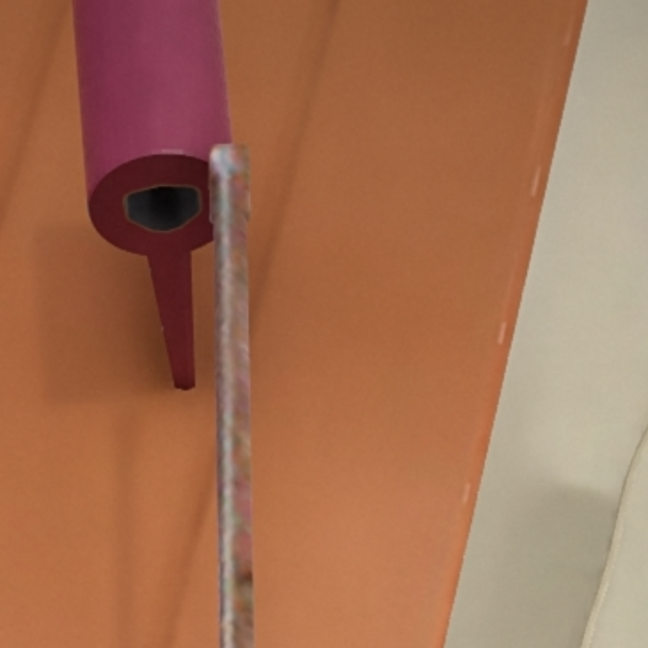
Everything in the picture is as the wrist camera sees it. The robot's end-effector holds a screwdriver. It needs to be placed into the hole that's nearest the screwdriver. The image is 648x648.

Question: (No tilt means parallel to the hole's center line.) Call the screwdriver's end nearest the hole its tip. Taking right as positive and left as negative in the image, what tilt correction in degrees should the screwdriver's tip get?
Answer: -4.4°
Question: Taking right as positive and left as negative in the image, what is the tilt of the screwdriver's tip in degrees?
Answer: 4.4°
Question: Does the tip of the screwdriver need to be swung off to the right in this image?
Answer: No.
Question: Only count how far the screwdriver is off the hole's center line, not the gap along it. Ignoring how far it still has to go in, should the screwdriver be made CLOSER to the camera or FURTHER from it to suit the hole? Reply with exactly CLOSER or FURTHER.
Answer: FURTHER
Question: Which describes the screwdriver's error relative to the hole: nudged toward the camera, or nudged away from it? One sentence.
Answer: It's nudged toward the camera.
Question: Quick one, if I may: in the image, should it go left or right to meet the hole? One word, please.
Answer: left
